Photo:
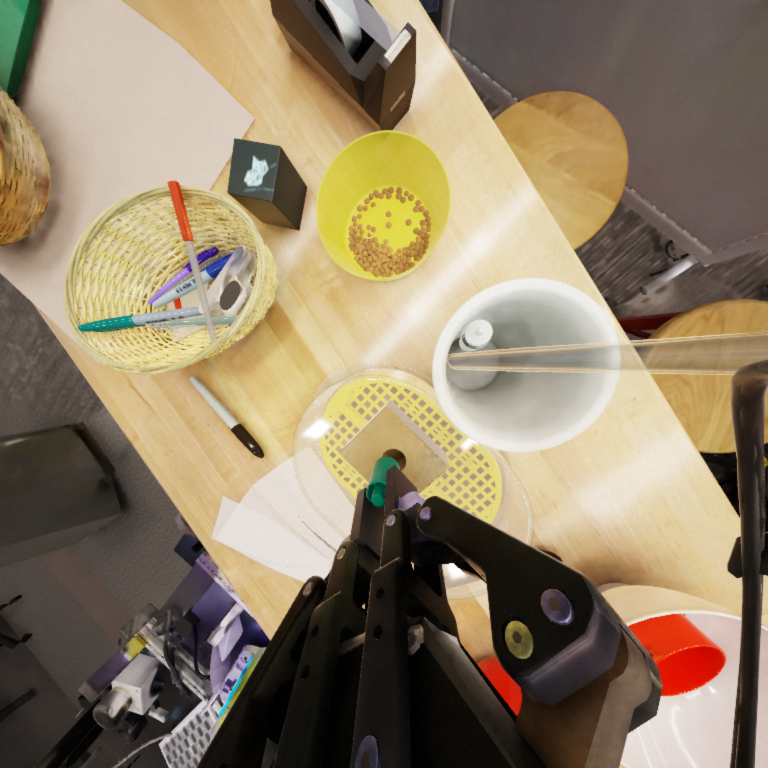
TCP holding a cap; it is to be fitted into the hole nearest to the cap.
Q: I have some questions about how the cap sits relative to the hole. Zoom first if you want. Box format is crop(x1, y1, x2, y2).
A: crop(340, 430, 440, 530)
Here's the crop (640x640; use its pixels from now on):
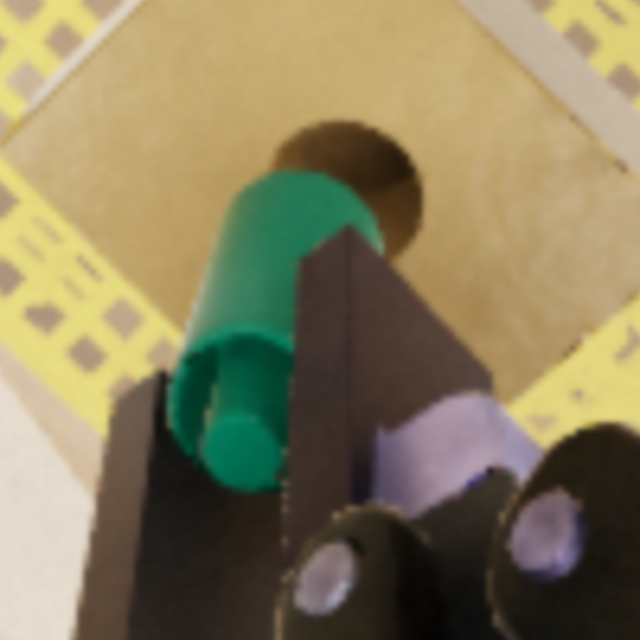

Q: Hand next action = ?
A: Shift the cap 3 mm to the right. Then push it straight in.
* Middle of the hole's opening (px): x=343, y=197
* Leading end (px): x=299, y=249
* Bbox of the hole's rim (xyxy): [263, 120, 423, 273]
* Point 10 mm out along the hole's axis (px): x=334, y=237
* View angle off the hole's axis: 26°
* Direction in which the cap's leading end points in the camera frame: [0.15, -0.13, 0.98]
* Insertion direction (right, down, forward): [0.14, -0.12, 0.98]
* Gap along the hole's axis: 16 mm
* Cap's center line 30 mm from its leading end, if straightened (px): x=256, y=410
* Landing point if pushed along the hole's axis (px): x=316, y=186
